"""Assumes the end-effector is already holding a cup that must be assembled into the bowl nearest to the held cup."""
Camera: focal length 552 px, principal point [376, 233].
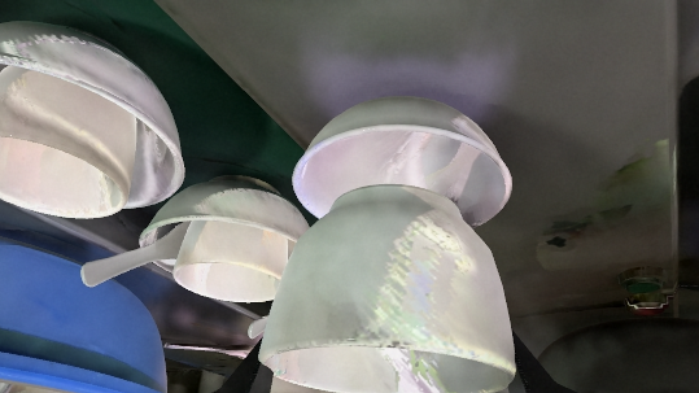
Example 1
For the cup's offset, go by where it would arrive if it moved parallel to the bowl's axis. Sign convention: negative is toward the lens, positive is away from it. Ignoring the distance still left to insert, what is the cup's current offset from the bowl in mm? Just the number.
-40.5
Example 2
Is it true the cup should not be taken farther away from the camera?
No
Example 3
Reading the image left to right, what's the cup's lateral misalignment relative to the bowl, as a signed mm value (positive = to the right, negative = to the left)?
-1.6 mm
